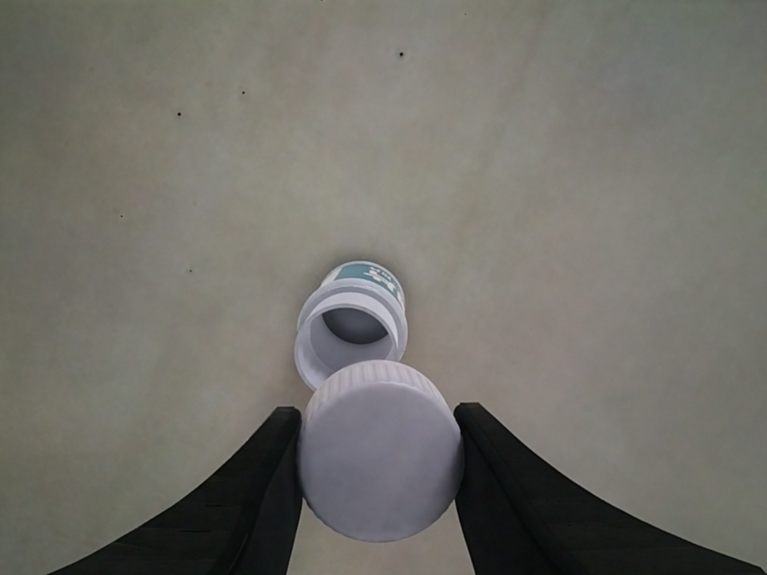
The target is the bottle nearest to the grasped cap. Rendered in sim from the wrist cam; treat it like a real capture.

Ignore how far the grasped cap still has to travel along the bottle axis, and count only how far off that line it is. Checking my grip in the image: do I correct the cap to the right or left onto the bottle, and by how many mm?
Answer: Left, 11.6 mm
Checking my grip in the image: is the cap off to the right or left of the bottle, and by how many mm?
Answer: Right, 11.6 mm
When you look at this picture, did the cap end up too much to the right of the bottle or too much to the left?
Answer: right
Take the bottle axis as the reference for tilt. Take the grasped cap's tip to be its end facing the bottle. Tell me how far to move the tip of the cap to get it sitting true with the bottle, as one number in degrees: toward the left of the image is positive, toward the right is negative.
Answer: -4°
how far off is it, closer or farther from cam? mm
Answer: farther, 7.7 mm
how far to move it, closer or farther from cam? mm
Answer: closer, 7.7 mm
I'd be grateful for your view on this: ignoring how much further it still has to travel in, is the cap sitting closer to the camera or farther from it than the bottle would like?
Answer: farther
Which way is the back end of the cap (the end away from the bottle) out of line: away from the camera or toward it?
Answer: Toward it
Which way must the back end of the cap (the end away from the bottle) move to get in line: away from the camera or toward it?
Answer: Away from the camera
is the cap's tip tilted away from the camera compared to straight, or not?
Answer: yes
